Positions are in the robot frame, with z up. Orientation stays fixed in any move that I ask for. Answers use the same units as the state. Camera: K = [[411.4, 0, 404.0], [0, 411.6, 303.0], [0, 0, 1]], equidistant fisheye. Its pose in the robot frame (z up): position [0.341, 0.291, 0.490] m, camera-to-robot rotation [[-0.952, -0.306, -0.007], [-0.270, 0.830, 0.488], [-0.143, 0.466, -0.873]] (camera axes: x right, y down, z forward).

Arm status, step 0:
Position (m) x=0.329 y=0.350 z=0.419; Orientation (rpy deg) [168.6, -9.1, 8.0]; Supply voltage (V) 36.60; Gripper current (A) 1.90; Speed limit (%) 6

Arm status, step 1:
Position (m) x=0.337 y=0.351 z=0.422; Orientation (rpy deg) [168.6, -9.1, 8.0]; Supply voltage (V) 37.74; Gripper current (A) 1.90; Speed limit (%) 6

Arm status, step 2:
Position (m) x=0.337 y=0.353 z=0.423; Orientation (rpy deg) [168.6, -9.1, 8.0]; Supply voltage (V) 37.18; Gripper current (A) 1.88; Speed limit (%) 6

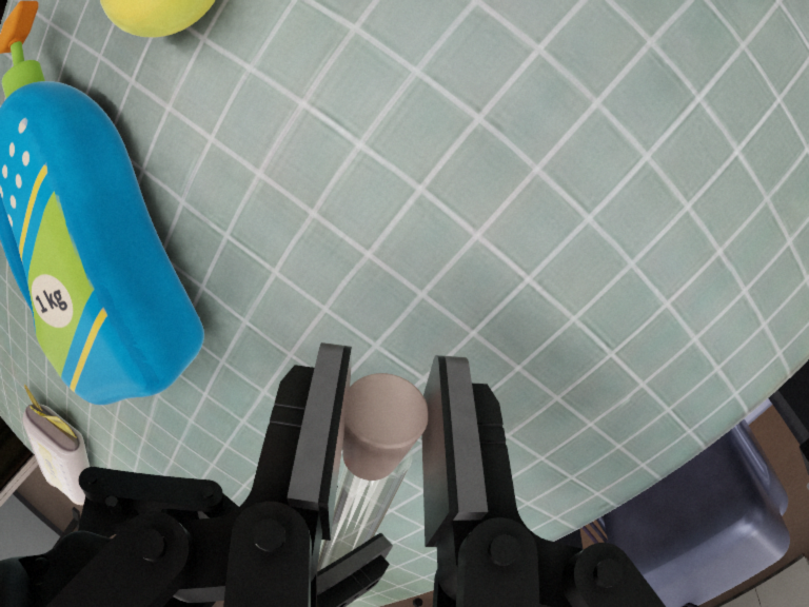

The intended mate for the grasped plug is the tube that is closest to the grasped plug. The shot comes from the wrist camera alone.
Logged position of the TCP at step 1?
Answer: x=0.337 y=0.351 z=0.422

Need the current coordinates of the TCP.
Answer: x=0.337 y=0.353 z=0.423

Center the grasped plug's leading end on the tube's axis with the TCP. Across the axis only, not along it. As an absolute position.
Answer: x=0.334 y=0.353 z=0.416
